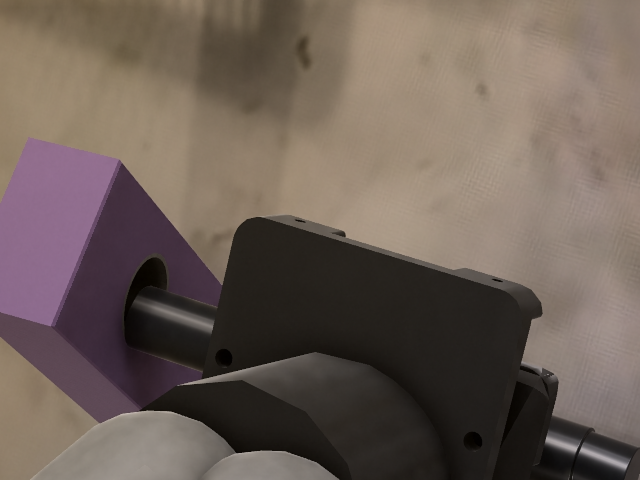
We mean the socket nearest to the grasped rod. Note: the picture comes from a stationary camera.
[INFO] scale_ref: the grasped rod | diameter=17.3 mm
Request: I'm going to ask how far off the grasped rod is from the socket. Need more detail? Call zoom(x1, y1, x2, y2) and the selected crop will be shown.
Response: zoom(60, 240, 250, 430)
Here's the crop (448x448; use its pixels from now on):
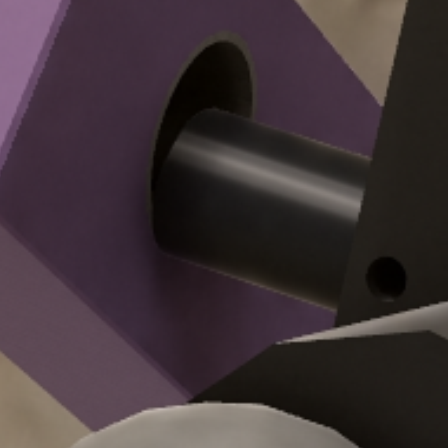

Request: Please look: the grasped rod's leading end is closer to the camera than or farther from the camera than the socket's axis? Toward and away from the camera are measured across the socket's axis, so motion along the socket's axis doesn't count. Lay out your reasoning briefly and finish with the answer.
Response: Leading end at (191, 181), socket at (202, 141)
Gap along the axis ≈ 0.8 mm
Pushed straight in, it lands at (185, 180)
Its miss has a component of 6.6 px closer to the camera
Scale that way ≈ 3.79 px/mm
Offset = 6.6 / 3.79 = 1.7 mm
Final answer: closer

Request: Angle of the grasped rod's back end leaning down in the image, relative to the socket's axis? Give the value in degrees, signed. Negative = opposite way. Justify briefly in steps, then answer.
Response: Leading end at (191, 181)
10 mm back along its center line: (268, 207)
If it were straight, that would be at (270, 203)
The difference has a component of 4.2 px down in the image
At about 9.02 px/mm, that's 4.2 / 9.02 = 0.5 mm
Its back end leans asin(0.5 / 10) = 3° that way, so its leading end points up in the image
Final answer: 3
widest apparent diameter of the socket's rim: 207 px
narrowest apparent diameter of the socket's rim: 88 px
